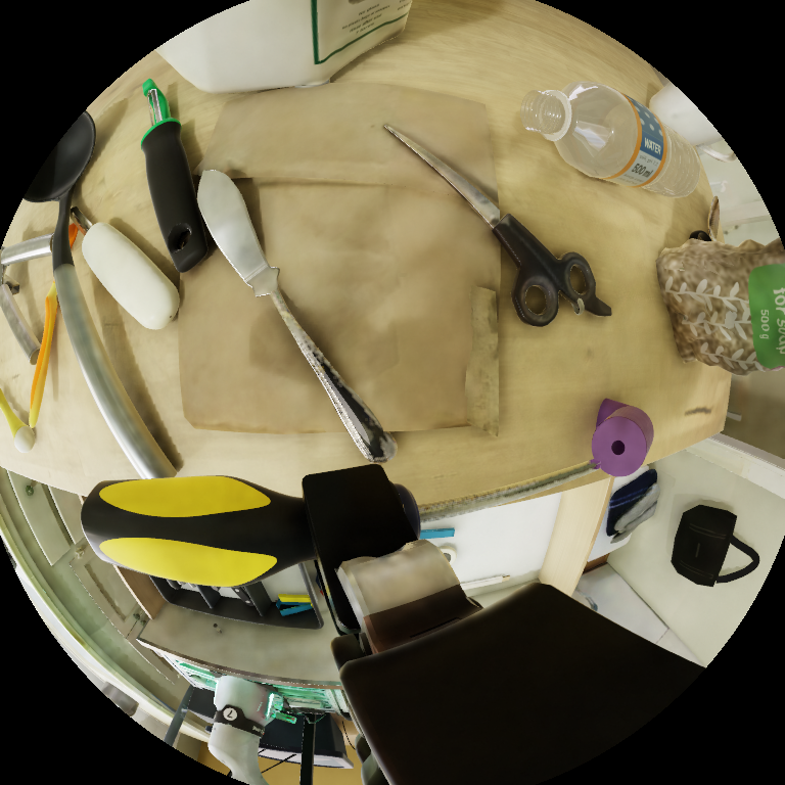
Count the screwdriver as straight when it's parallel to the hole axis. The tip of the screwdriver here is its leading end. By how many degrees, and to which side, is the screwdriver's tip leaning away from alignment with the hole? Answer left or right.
12.7 degrees, right
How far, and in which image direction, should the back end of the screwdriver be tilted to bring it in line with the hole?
12.7° to the right
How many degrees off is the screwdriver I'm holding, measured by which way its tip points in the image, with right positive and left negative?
12.7°
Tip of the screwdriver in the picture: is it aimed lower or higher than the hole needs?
lower
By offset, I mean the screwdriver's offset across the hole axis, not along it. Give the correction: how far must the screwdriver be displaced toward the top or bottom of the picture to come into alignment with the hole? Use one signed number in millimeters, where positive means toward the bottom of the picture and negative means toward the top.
-3 mm
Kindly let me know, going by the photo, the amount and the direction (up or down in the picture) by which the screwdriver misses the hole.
Down, 3 mm
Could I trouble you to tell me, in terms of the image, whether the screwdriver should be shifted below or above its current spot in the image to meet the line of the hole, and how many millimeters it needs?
Above, 3 mm
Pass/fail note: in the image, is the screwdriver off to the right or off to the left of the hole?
Off to the left
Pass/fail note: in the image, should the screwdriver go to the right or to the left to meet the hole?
To the right
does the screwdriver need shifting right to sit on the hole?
yes
